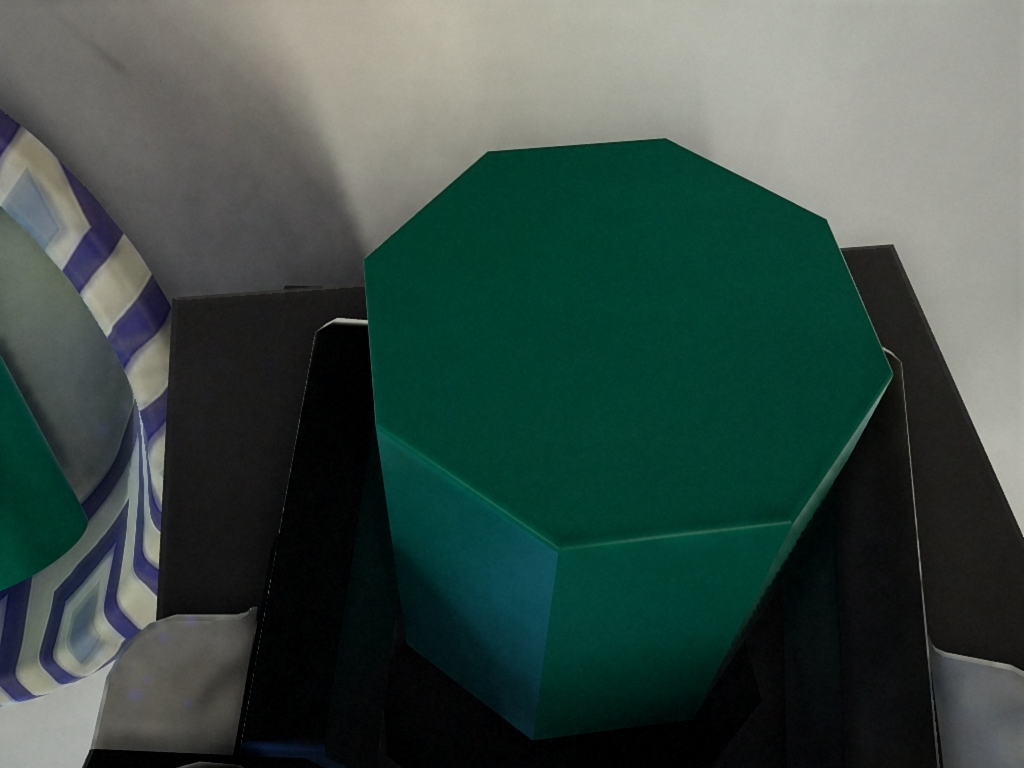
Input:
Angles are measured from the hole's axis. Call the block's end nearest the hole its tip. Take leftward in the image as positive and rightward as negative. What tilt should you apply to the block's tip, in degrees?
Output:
2°
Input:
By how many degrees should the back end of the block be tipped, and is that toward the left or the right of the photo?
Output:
2°, toward the right.
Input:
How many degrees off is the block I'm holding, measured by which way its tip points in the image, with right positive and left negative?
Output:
2°
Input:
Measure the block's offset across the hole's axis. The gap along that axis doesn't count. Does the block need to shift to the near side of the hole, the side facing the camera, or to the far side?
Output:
near
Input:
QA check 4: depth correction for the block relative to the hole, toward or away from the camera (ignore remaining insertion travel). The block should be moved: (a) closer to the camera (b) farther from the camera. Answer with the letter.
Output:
a
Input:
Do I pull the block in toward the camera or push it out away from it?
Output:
Pull it in toward the camera, 7.8 mm.
